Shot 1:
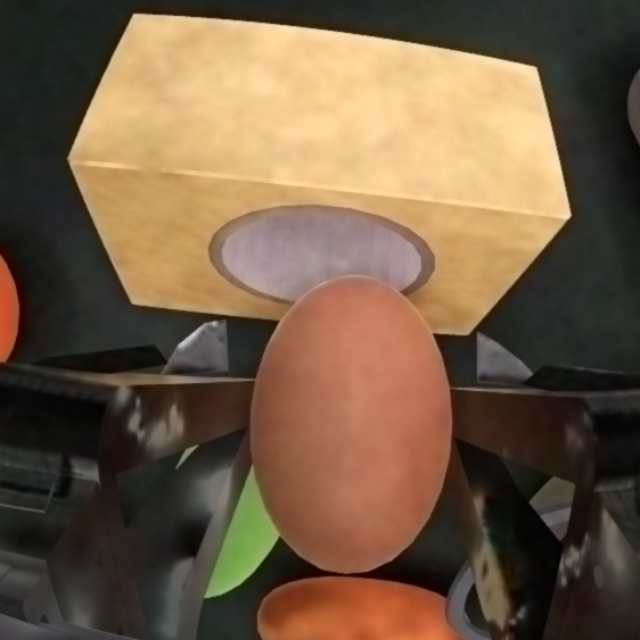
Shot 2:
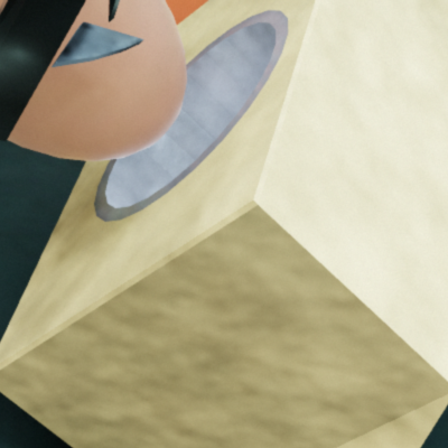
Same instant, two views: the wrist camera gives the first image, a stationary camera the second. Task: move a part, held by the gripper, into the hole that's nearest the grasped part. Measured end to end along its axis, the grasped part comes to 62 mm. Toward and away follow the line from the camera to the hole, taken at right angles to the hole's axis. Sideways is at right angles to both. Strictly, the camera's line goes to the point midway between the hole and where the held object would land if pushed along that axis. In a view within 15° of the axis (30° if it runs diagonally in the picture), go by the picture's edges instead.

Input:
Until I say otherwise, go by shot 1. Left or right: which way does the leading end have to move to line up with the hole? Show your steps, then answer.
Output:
Leading end at (357, 279), hole at (321, 265)
Gap along the axis ≈ 2.8 mm
Pushed straight in, it lands at (357, 268)
Its miss has a component of 36.6 px right
Scale that way ≈ 4.55 px/mm
Offset = 36.6 / 4.55 = 8.0 mm
Answer: Left

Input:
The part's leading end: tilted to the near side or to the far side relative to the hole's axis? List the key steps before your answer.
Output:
If it were straight, the part would be seen about 63° from end-on
It's seen about 68° from end-on
Its rear end leans 68 - 63 = 5° to the far side, so its leading end points to the near side
Answer: Near side

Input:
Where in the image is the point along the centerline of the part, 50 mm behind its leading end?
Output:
(349, 515)

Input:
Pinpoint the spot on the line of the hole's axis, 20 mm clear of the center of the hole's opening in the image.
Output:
(315, 351)

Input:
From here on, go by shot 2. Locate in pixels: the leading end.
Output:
(168, 127)

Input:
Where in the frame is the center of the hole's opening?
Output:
(188, 113)

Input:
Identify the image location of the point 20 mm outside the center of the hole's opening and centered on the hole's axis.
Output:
(105, 34)

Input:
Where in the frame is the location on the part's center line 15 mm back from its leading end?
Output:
(99, 71)

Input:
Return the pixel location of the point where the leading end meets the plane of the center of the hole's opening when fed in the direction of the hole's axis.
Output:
(180, 138)
